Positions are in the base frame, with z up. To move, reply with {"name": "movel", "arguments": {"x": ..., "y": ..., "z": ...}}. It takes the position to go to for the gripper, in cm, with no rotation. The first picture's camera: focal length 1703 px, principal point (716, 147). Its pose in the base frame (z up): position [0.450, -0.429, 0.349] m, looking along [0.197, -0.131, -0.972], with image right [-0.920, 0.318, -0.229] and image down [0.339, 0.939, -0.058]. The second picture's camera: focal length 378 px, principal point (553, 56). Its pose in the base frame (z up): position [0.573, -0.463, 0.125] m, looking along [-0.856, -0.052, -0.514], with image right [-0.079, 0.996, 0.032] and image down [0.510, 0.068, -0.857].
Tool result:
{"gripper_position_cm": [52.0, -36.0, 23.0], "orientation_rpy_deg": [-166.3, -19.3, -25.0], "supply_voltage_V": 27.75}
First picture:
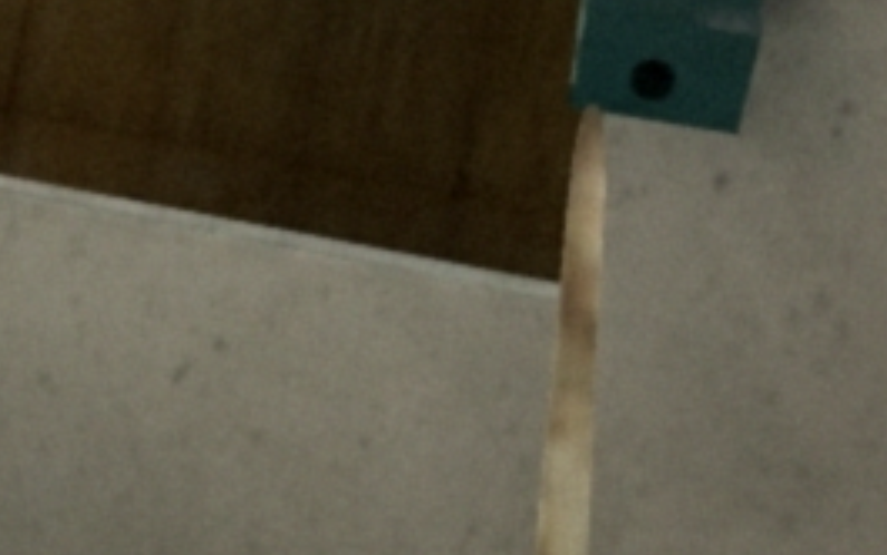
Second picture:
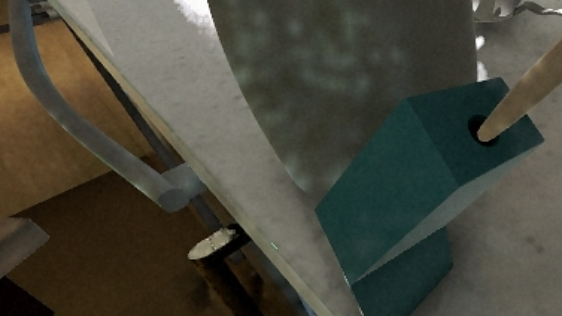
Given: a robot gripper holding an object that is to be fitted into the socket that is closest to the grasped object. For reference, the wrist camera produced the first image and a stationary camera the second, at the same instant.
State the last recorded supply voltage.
27.75 V
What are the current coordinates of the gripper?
[52.0, -36.0, 23.0]
